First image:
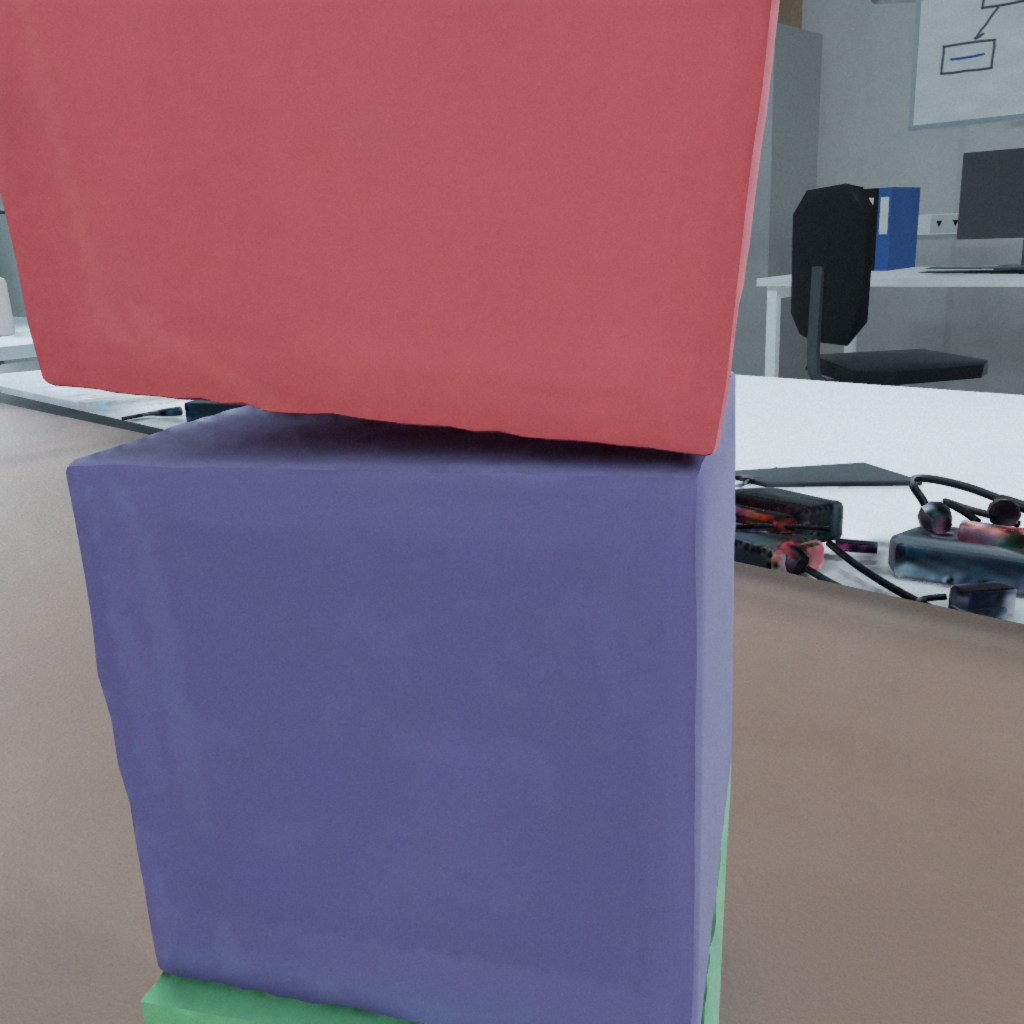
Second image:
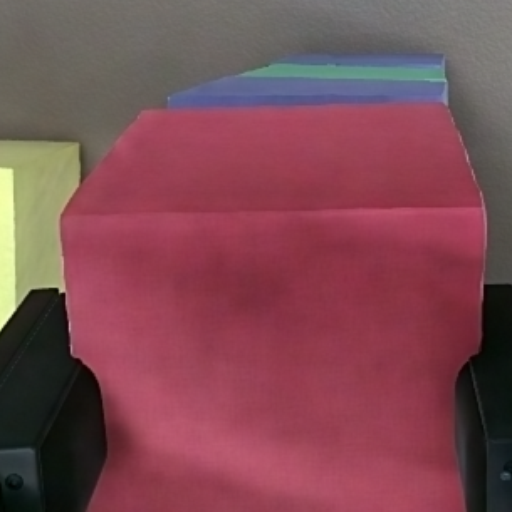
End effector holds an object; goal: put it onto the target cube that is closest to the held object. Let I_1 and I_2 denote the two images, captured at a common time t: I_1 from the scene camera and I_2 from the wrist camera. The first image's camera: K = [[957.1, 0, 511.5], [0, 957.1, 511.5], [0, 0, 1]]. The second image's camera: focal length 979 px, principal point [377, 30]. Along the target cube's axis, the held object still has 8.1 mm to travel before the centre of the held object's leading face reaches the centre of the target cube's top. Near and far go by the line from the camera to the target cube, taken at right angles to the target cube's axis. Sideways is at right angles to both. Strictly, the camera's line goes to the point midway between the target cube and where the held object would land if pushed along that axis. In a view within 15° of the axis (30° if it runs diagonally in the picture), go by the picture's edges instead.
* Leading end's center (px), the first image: [456, 333]
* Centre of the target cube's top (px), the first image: [459, 405]
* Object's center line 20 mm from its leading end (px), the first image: [455, 140]
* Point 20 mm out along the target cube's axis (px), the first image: [448, 221]
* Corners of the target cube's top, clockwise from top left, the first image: [52, 462], [335, 370], [738, 367], [704, 476]
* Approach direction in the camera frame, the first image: [0.04, 0.96, 0.28]
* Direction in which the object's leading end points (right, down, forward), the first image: [-0.02, 0.90, 0.44]
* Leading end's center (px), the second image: [298, 246]
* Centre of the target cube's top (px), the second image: [302, 235]
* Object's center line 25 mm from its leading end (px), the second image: [291, 302]
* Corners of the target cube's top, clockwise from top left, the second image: [164, 90], [444, 93], [442, 382], [165, 373]
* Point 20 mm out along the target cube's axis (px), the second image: [287, 260]
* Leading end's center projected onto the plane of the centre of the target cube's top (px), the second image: [304, 236]
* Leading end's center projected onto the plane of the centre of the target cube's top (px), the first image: [460, 406]

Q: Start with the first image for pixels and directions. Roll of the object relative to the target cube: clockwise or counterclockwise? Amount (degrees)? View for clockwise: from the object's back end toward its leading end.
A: 1.1 degrees counterclockwise

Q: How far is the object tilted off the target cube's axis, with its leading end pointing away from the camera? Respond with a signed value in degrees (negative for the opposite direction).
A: 10.3

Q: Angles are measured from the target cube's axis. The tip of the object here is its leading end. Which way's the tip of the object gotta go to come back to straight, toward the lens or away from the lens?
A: Toward
